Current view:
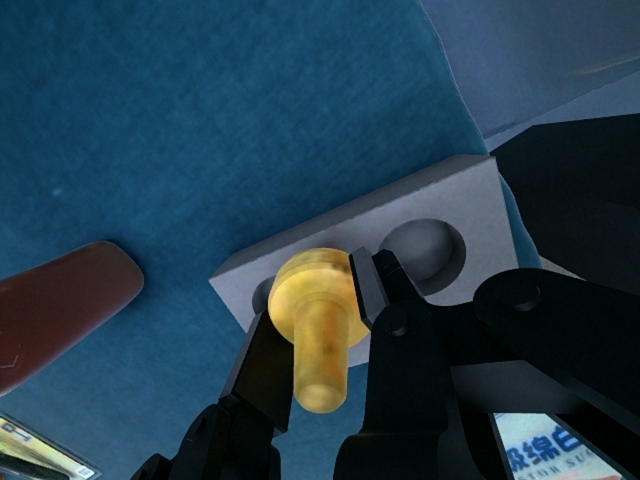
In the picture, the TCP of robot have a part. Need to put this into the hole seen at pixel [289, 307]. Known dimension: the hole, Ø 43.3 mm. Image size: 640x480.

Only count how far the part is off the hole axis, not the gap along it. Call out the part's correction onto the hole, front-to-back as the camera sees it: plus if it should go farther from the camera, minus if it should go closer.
+30.7 mm
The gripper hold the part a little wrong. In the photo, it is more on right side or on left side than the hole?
Right side
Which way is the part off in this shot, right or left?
It's off to the right.
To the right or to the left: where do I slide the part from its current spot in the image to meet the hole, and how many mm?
To the left, 14.5 mm
